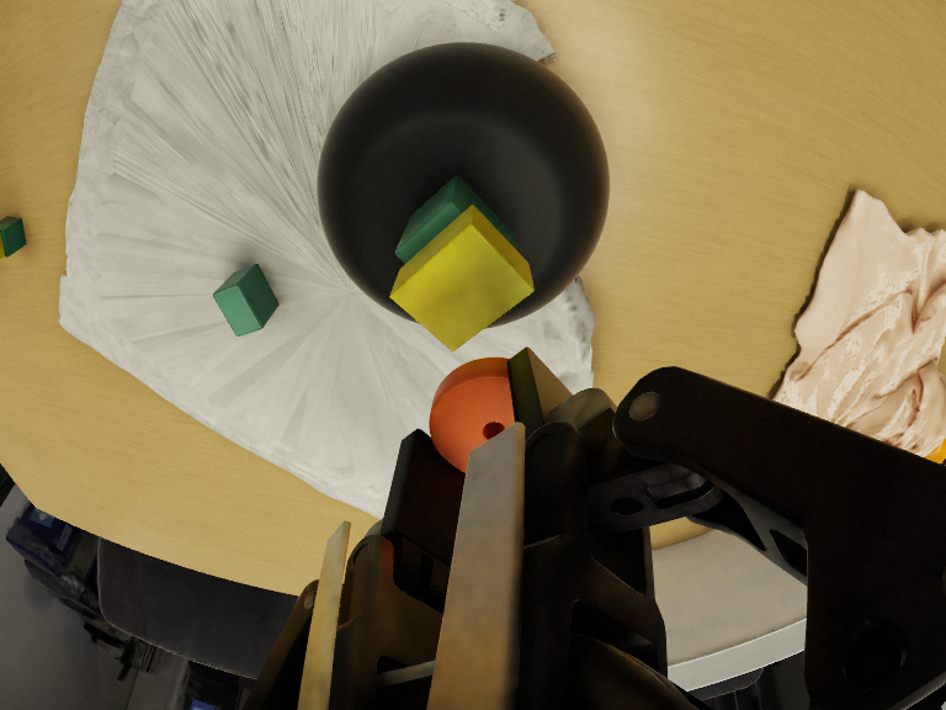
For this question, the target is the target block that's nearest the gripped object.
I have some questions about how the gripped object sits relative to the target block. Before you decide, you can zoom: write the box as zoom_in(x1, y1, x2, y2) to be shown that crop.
zoom_in(200, 150, 620, 570)
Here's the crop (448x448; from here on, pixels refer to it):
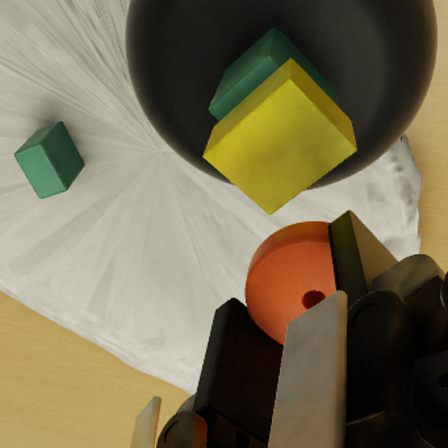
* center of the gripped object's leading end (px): [313, 277]
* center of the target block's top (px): [279, 153]
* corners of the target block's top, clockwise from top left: [200, 157], [289, 77], [359, 150], [270, 217]
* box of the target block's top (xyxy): [200, 77, 359, 217]
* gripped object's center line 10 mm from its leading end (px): [314, 298]
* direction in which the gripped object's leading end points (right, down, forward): [0.03, -0.44, 0.90]
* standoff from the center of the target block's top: 0.0260 m
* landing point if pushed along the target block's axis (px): [312, 220]

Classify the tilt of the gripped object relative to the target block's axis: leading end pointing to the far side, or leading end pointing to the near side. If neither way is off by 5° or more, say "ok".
far side

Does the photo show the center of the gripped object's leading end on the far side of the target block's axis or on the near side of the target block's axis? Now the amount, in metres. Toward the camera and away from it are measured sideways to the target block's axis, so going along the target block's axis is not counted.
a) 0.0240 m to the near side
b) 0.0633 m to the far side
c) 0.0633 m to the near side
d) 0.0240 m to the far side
d

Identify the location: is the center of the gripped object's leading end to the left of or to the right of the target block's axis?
right

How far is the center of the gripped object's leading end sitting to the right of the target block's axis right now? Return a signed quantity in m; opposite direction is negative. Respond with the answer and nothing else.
0.0106
